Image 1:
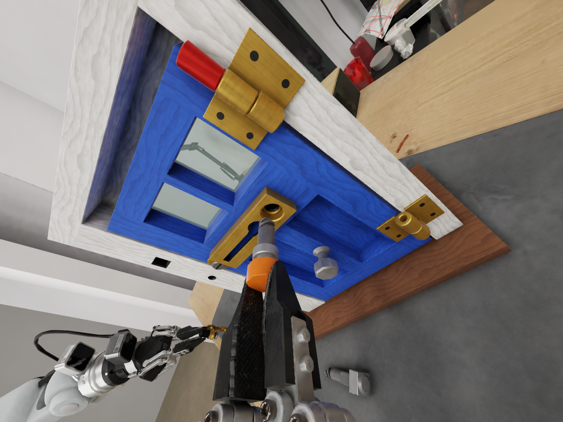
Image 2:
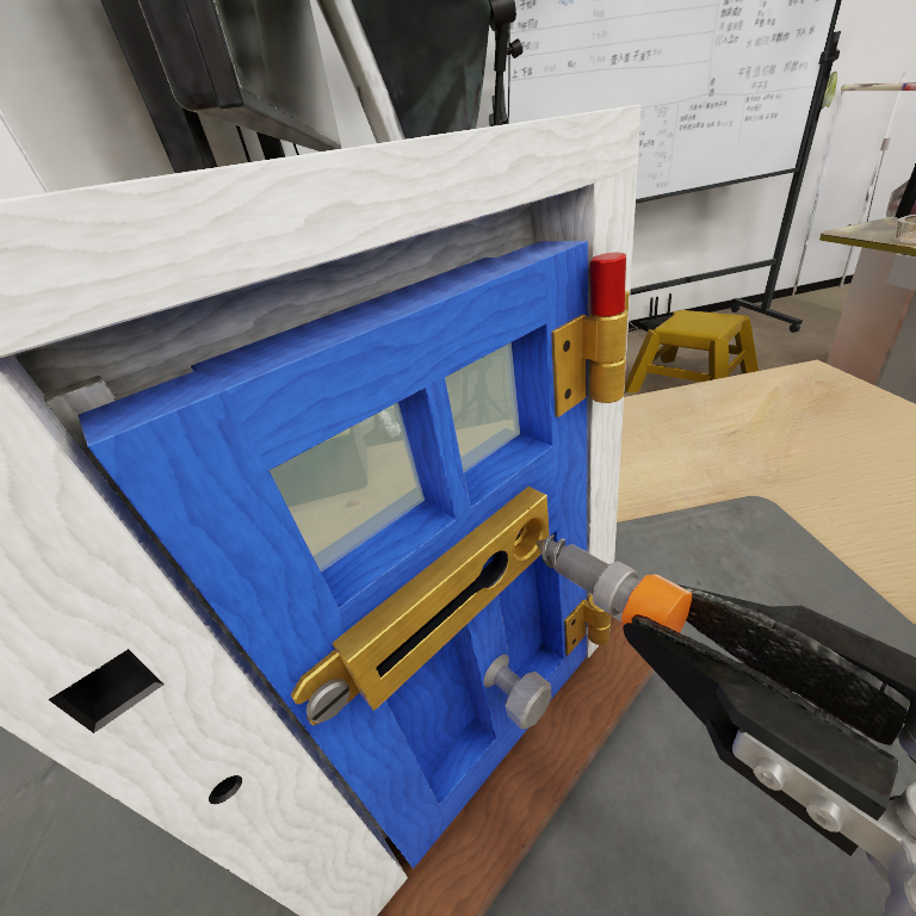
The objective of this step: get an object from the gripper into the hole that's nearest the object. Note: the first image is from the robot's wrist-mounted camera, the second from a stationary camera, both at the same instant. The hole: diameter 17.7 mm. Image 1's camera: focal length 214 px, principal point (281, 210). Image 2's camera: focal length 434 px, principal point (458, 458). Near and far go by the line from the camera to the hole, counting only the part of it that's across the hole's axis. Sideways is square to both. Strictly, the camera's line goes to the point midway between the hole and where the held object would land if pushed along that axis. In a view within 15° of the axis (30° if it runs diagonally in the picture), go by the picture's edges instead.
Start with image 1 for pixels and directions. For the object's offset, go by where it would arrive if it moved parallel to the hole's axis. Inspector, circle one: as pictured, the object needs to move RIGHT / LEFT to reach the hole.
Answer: Right
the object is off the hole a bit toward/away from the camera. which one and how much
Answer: toward, 1 mm
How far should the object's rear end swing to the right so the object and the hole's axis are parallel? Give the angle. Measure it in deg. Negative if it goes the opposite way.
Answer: 3
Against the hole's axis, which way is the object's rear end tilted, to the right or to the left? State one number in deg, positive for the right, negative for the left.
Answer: -3
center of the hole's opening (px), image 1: (272, 212)
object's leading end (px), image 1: (267, 217)
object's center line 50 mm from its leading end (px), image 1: (264, 275)
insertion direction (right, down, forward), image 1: [-0.08, -0.67, 0.74]
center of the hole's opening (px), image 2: (528, 538)
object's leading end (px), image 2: (537, 541)
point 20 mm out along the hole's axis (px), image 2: (569, 562)
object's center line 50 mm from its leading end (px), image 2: (659, 613)
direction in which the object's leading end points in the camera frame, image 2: [-0.63, -0.31, 0.71]
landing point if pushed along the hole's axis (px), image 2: (524, 534)
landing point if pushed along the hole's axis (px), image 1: (266, 212)
